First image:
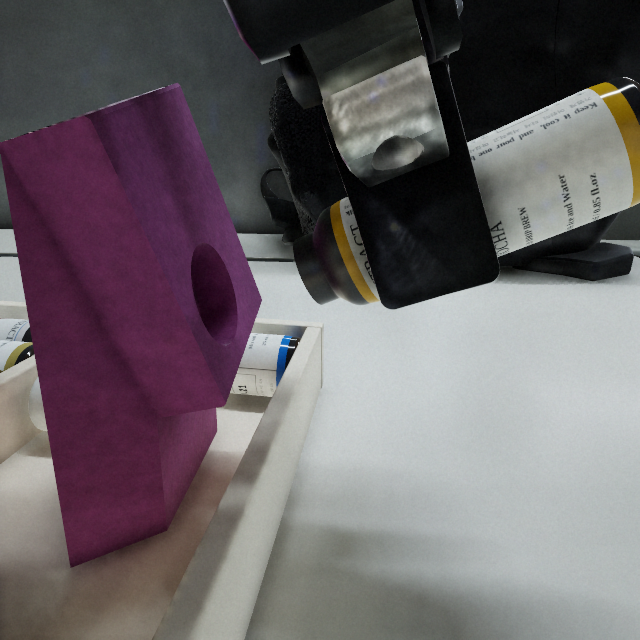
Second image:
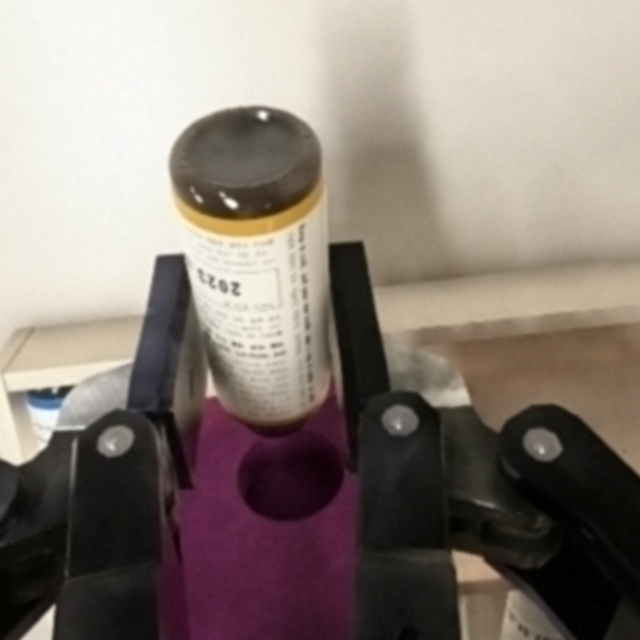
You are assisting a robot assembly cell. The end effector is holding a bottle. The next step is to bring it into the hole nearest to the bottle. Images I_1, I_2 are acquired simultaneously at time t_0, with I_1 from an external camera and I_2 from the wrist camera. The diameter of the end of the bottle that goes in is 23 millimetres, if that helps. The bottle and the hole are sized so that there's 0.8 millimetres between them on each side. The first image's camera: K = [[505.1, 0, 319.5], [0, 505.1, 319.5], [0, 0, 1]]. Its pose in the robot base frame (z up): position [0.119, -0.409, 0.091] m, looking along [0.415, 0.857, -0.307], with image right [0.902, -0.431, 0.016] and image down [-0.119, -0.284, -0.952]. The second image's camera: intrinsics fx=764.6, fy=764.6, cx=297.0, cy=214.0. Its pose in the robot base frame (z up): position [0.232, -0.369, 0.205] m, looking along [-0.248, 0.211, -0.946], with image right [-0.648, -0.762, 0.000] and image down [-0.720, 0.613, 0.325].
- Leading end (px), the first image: (310, 271)
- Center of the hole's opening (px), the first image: (216, 294)
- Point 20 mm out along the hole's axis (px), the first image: (296, 275)
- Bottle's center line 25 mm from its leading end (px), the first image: (414, 228)
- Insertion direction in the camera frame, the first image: [-0.96, 0.20, 0.20]
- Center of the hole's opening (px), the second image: (290, 472)
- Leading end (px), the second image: (275, 403)
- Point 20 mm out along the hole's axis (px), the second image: (278, 413)
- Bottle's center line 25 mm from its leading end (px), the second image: (266, 331)
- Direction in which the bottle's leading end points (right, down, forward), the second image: [0.05, 0.71, 0.70]
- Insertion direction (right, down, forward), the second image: [0.12, 0.82, 0.56]
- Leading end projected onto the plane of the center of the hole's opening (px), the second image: (289, 472)
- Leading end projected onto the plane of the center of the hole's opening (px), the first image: (216, 293)

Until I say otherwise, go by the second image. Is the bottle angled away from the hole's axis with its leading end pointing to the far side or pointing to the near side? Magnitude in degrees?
11° to the far side

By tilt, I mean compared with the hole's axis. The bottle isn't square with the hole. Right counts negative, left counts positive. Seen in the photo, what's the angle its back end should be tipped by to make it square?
2°

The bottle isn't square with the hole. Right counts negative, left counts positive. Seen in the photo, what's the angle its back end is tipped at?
-2°

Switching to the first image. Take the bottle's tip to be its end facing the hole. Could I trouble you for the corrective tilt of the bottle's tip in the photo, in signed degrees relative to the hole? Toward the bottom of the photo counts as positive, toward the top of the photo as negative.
-9°
